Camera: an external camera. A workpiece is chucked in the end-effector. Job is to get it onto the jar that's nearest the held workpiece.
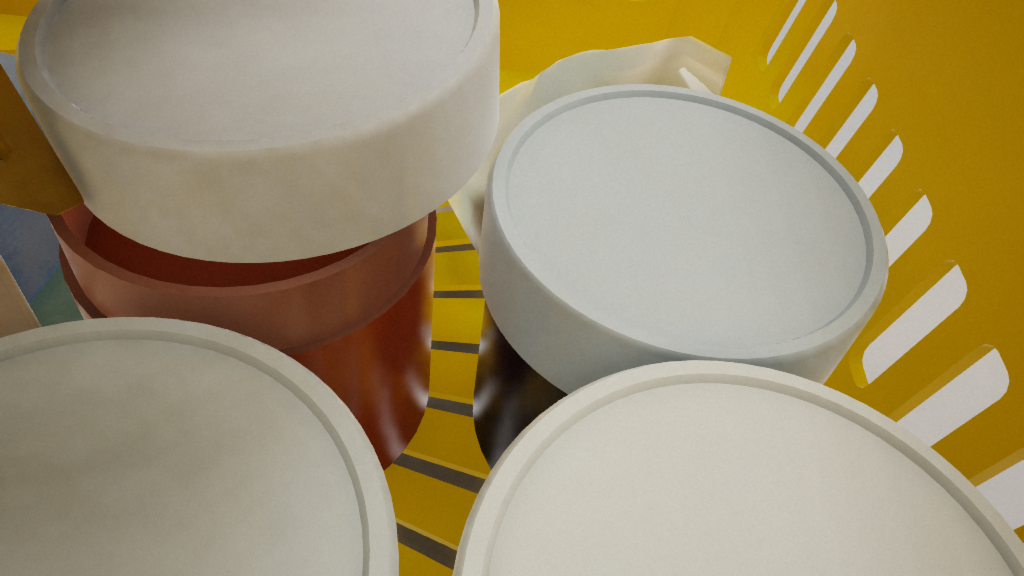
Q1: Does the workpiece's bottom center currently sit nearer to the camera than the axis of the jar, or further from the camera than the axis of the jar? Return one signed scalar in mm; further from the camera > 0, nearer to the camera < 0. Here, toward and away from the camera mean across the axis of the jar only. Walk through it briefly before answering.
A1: Bottom at (290, 112), jar at (245, 156)
Gap along the axis ≈ 5.2 mm
Pushed straight on, it lands at (294, 144)
Its miss has a component of 7.7 px further from the camera
Scale that way ≈ 4.79 px/mm
Offset = 7.7 / 4.79 = 1.6 mm
Answer: +1.6

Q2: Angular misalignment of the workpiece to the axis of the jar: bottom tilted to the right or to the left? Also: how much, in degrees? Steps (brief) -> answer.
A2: Bottom at (290, 112)
10 mm back along its center line: (275, 44)
If it were straight, that would be at (282, 44)
The difference has a component of 6.9 px to the left
At about 8.53 px/mm, that's 6.9 / 8.53 = 0.8 mm
Its back end leans asin(0.8 / 10) = 5° that way, so its bottom points to the right
Answer: right, 5 deg
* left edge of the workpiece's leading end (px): (67, 148)
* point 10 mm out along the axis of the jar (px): (233, 93)
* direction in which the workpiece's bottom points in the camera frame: [-0.02, 0.66, 0.75]
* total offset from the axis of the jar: 6.7 mm
